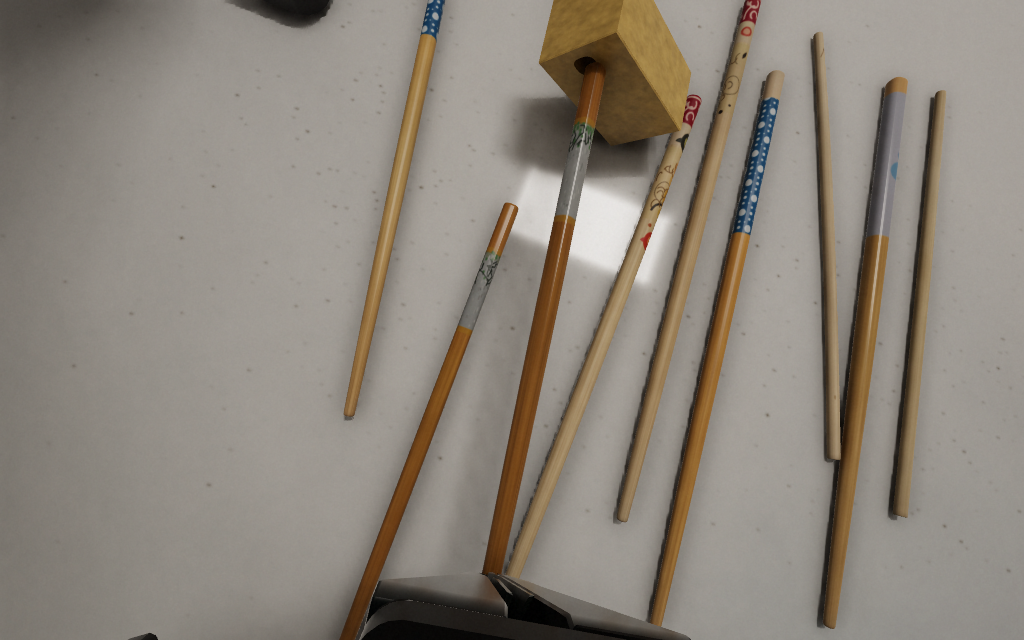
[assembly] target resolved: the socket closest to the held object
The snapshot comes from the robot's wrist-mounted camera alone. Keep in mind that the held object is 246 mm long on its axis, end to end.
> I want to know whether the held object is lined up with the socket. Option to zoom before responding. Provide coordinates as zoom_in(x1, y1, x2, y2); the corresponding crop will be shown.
zoom_in(550, 40, 660, 150)
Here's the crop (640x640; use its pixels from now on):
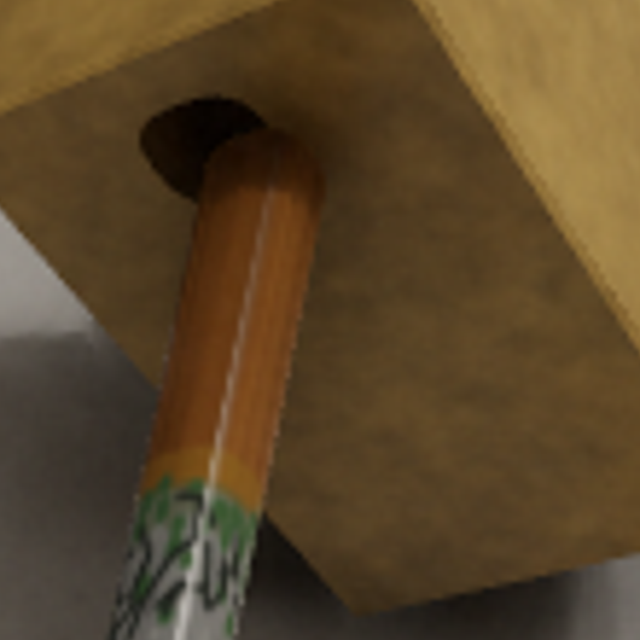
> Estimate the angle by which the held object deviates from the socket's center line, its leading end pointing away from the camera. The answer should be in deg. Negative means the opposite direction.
-1
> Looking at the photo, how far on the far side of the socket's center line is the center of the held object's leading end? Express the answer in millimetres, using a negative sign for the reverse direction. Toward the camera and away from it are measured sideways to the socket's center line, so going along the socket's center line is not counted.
-0.4
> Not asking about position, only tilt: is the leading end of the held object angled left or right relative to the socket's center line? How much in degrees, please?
0 degrees
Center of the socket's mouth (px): x=211, y=151
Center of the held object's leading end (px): x=268, y=164
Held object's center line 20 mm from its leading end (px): x=205, y=468
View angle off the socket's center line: 51 degrees
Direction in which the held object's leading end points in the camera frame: [0.21, -0.97, 0.13]
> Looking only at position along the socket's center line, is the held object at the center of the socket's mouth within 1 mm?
Yes
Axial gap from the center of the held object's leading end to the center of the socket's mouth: 0.5 mm
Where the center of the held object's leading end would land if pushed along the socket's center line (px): x=270, y=156
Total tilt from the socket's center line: 1 degree
